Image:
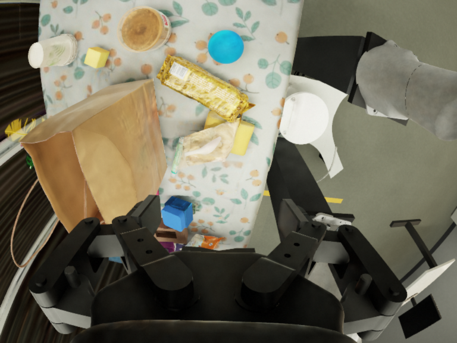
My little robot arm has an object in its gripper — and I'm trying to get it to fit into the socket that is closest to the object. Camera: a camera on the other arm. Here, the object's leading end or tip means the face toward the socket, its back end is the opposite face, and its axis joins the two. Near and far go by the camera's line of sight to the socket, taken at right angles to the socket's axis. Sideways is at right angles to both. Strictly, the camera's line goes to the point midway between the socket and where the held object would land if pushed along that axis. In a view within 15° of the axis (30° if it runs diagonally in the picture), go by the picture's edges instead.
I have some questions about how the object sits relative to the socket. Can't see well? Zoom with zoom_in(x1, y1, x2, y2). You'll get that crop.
zoom_in(130, 190, 230, 290)
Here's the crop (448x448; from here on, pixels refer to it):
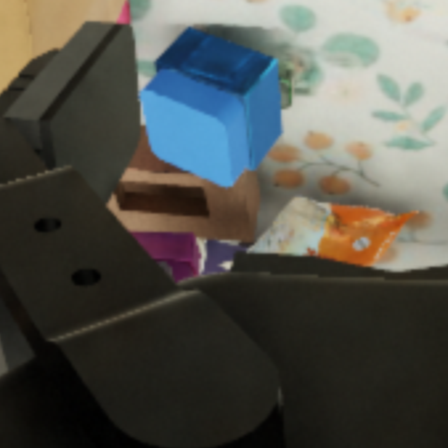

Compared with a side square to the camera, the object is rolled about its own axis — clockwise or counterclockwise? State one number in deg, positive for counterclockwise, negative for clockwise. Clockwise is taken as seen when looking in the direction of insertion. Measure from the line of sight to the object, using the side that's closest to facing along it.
+14.7

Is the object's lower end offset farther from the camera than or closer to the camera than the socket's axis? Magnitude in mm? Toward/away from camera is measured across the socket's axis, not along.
Can't tell exactly from this view: probably between 9.0 mm closer and 4.0 mm farther. A closer look or another angle would help.

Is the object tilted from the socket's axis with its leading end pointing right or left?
left

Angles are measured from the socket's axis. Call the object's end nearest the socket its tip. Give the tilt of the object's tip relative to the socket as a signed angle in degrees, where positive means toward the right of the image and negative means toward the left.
-6.7°

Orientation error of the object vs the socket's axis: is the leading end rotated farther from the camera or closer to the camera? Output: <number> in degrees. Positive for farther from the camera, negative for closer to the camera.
-8.5

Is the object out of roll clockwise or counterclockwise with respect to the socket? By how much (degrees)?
clockwise, 0.5°

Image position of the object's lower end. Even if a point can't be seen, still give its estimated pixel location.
(149, 242)

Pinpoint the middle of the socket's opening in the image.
(160, 199)

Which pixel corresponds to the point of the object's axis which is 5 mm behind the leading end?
(148, 249)

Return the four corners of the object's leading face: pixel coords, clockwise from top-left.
(96, 228), (193, 232), (202, 254), (108, 250)

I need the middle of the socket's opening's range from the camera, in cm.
62.9 cm

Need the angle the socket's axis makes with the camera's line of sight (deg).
53.3°

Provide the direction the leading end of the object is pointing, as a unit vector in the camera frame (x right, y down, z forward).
[-0.06, -0.69, 0.72]

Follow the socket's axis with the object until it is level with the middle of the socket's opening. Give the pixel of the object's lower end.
(160, 199)

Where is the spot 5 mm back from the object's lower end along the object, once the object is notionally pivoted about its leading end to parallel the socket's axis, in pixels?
(148, 248)
